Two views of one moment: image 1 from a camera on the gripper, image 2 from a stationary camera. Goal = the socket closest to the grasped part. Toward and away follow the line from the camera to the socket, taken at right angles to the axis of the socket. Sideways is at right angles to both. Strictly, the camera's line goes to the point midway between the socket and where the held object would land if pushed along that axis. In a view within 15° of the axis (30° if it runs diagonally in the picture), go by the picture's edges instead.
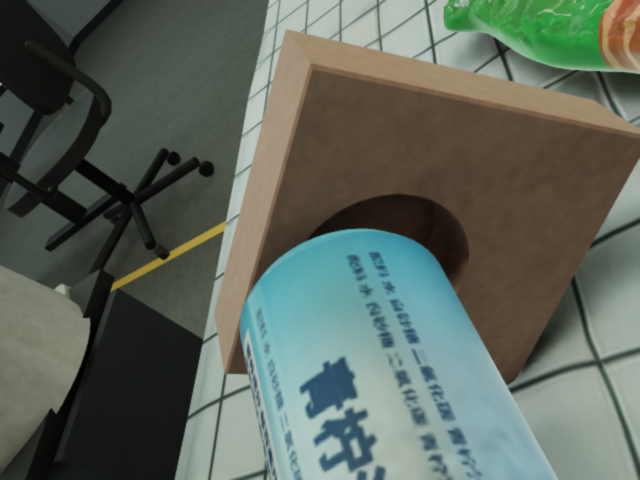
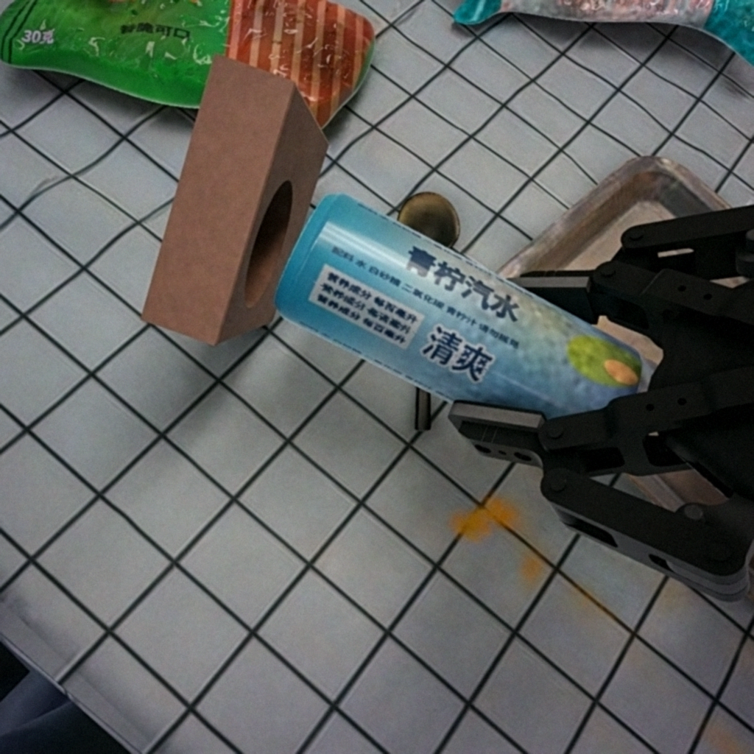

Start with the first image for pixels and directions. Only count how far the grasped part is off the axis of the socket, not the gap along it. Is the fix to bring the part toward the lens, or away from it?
Away from the lens, 13.9 mm.
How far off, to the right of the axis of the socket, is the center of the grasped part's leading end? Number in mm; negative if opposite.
-12.6
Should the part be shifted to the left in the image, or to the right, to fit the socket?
It should be shifted to the right.
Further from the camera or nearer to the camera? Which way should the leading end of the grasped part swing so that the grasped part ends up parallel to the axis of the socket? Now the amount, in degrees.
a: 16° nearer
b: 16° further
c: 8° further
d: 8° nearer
c
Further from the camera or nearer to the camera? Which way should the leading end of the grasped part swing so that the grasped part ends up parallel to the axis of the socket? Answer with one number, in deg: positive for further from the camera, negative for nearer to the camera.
8
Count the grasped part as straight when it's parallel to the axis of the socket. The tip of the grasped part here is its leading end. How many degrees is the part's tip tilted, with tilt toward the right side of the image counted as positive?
3°
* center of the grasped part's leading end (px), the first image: x=339, y=297
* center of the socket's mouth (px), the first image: x=380, y=277
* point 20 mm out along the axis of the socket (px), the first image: x=404, y=321
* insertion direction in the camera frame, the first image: [-0.24, -0.53, 0.81]
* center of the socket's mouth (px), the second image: x=269, y=245
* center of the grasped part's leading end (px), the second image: x=301, y=250
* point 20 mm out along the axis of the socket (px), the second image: x=315, y=261
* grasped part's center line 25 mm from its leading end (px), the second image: x=358, y=280
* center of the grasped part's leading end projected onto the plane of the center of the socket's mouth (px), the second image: x=262, y=236
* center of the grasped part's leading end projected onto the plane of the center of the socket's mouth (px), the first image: x=324, y=262
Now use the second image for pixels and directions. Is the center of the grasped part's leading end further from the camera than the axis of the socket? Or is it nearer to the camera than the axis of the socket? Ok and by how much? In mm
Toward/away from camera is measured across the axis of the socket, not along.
18.6 mm nearer
